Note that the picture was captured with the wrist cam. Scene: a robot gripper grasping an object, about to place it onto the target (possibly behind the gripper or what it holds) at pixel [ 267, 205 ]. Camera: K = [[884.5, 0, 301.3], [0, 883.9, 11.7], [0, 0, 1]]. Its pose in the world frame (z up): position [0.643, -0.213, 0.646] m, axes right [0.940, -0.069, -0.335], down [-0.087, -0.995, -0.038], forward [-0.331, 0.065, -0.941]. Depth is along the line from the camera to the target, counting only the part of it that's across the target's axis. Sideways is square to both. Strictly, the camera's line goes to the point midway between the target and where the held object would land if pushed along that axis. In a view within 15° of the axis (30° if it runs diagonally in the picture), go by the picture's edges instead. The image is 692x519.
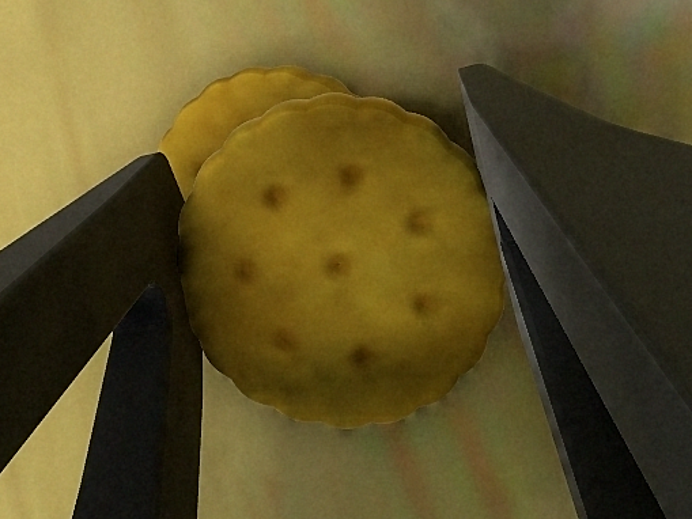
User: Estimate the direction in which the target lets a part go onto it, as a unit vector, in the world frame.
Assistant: [0.00, 0.00, -1.00]
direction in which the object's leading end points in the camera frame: [0.09, -0.03, 1.00]
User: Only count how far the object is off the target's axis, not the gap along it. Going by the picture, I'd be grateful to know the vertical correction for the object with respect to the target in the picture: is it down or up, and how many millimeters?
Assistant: Up, 8.5 mm
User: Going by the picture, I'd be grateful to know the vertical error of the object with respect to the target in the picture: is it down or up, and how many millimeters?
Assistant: Down, 8.5 mm
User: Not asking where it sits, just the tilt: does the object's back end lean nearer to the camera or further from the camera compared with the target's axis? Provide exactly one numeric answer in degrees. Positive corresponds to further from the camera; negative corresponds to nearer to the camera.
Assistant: -10
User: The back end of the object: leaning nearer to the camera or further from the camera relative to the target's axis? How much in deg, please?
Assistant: 10° nearer
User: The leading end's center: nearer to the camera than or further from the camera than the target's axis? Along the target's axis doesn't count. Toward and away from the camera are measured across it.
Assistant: nearer
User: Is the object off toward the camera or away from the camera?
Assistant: toward the camera
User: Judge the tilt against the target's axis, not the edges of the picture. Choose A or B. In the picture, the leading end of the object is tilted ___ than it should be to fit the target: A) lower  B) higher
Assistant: B
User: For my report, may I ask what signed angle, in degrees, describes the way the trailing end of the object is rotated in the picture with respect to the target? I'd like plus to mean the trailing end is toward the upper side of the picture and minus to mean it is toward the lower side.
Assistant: -11°
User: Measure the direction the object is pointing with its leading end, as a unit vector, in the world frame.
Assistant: [-0.24, 0.09, -0.97]
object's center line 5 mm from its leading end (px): [338, 264]
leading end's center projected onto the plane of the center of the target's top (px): [364, 232]
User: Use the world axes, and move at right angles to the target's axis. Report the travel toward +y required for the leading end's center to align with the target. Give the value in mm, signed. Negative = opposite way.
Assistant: +3.3
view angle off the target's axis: 24°
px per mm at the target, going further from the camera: 7.5
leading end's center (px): [341, 250]
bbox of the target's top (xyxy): [147, 68, 401, 343]
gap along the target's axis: 9.6 mm
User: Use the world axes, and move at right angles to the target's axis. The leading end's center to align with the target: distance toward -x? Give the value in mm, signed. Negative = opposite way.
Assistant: +12.2
